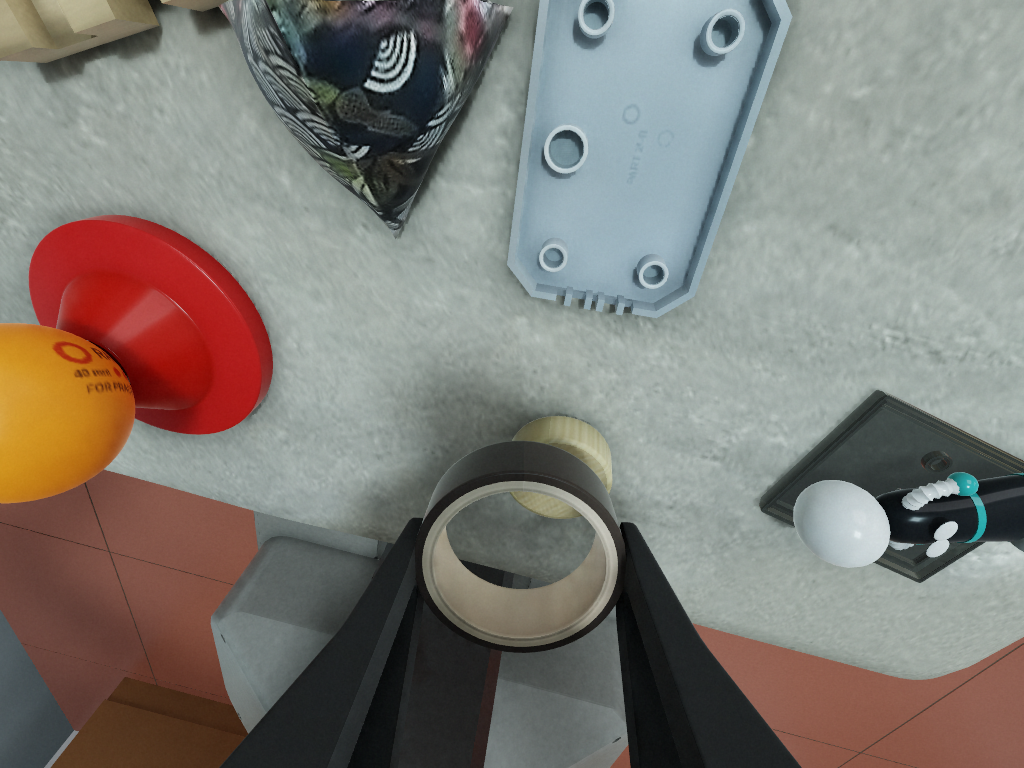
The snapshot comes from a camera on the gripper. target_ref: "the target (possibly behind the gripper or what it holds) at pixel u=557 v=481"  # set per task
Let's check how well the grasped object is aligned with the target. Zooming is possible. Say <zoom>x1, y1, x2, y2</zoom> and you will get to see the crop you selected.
<zoom>340, 270, 680, 610</zoom>
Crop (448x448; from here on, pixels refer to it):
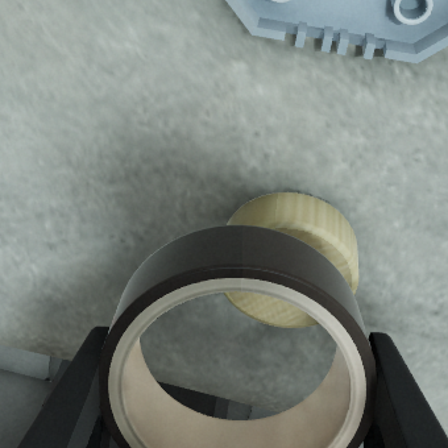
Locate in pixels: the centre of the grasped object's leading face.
(237, 337)
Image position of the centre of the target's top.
(286, 279)
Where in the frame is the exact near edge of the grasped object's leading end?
(247, 224)
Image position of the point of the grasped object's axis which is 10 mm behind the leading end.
(237, 368)
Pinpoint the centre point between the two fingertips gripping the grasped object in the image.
(238, 345)
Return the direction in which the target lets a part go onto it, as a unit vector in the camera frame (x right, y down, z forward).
[0.14, -0.52, 0.84]
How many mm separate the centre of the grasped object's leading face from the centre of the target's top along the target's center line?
20 mm
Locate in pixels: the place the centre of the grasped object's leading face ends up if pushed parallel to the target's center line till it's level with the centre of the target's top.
(249, 267)
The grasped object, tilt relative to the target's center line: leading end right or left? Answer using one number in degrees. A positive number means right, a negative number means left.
-5
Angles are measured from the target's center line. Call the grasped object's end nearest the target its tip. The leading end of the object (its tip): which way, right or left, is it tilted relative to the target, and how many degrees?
Left, 5°
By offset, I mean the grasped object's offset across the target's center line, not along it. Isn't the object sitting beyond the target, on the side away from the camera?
No
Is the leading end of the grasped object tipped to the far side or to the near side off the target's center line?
far side
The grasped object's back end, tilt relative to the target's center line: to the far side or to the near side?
near side
